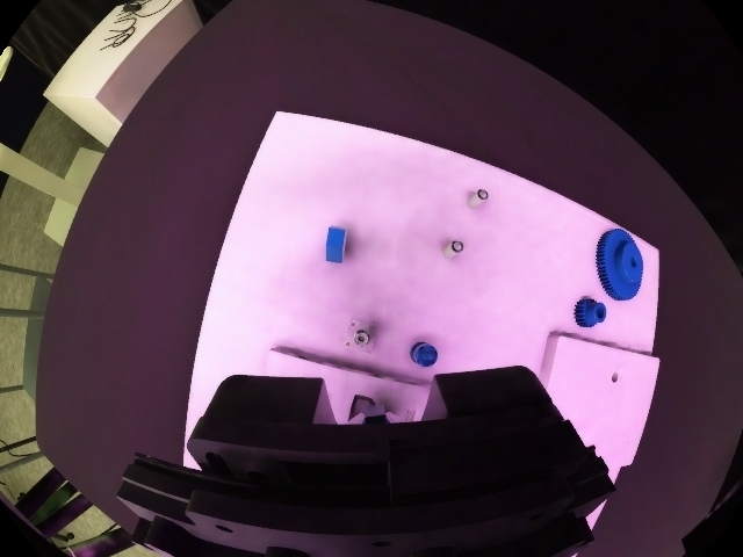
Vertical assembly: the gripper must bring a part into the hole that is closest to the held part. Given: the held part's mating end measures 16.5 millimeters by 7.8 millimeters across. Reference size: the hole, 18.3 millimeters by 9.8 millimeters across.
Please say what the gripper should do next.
Swing the part's rear end 4.0° right, pivoting on its leading end. Roll it 22.1° clockwise, as seen from its rear end. Move the part 0.7 cm left and 0.3 cm to the near side. Then push it straight in.
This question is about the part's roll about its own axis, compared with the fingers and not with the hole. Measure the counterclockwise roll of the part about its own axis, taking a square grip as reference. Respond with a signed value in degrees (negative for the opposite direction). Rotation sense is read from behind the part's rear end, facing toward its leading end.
6.5
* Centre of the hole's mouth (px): (362, 414)
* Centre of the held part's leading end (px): (375, 417)
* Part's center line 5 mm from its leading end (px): (375, 420)
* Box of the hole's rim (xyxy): [351, 399, 372, 428]
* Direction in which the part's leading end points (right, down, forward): [-0.01, 0.12, 0.99]
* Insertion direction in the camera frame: [-0.08, 0.12, 0.99]
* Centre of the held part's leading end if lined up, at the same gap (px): (362, 415)
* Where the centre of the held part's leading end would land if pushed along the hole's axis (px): (375, 416)
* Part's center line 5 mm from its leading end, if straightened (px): (376, 420)
